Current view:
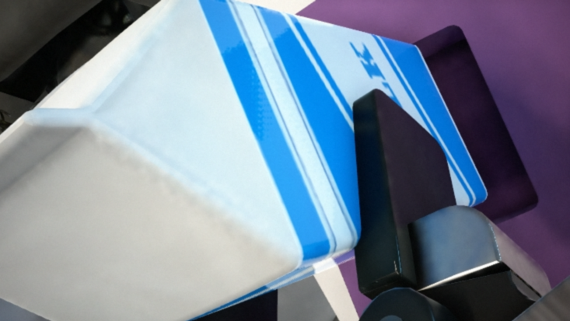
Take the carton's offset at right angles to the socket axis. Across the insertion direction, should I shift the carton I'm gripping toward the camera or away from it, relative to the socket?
I should shift it toward the camera.
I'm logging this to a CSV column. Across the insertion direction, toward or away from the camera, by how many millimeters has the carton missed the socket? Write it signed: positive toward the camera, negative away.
-6
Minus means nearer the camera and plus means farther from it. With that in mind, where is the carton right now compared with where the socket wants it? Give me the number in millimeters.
+6 mm
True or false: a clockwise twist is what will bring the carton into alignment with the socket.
True
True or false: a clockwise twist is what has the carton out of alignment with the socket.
False
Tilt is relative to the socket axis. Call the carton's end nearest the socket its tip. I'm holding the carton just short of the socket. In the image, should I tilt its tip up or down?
Up
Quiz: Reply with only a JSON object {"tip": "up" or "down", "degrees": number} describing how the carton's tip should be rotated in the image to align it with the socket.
{"tip": "up", "degrees": 2.3}
